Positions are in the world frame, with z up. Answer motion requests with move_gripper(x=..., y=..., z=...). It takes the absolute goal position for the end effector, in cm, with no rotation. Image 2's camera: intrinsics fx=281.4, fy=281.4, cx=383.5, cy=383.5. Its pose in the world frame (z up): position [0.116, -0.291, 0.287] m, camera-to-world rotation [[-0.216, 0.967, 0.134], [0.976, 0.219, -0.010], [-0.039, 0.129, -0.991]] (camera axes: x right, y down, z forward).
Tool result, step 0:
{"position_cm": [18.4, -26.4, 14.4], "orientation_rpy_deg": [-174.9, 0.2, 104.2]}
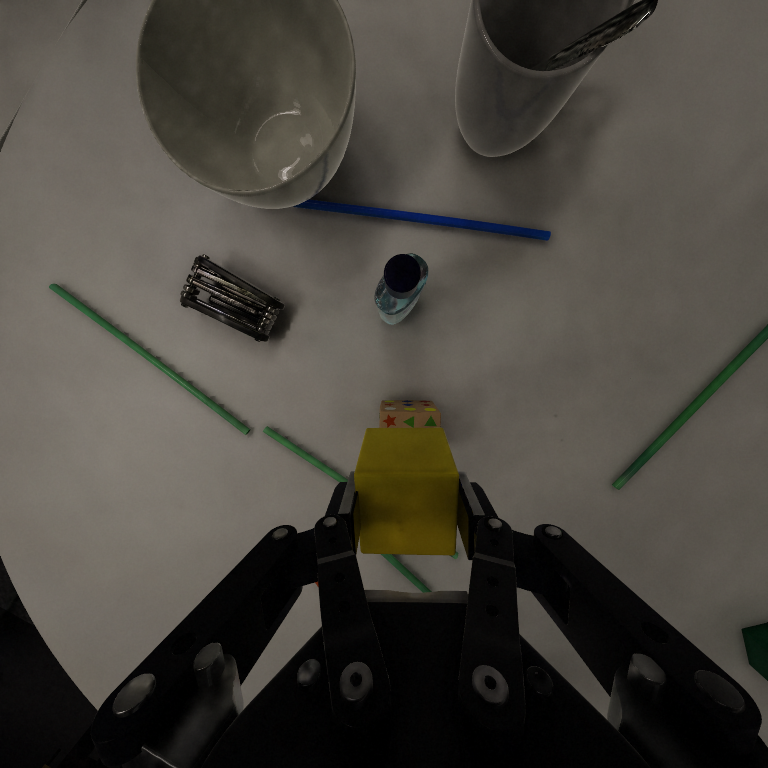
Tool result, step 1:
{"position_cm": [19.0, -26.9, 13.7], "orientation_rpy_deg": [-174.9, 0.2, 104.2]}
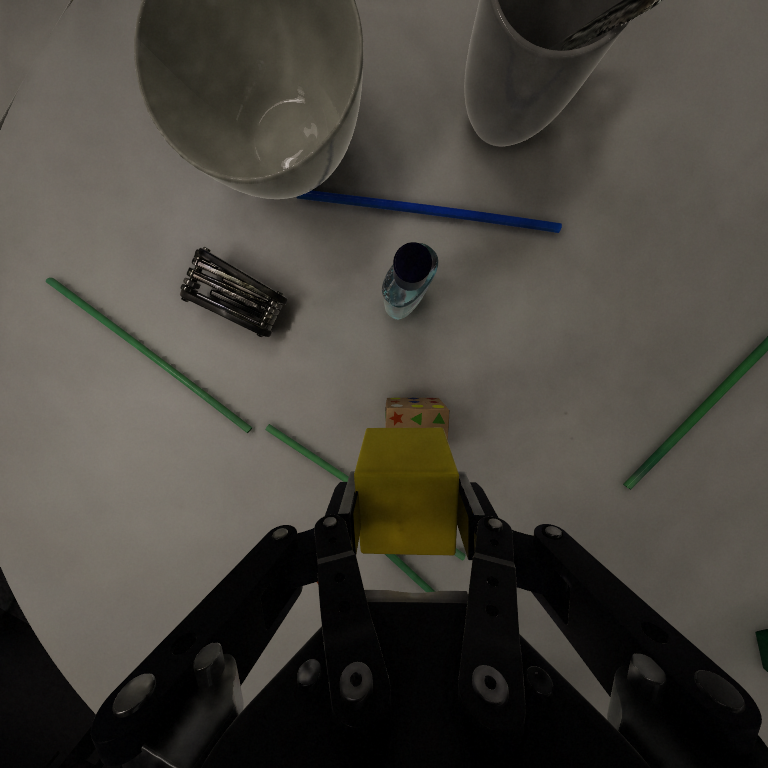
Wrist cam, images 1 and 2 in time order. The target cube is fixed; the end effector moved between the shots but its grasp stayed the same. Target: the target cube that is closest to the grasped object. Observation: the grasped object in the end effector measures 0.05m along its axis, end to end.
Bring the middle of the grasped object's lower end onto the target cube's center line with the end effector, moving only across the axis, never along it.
move_gripper(x=19.1, y=-25.6, z=13.7)

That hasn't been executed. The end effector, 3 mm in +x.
move_gripper(x=19.3, y=-26.9, z=13.7)
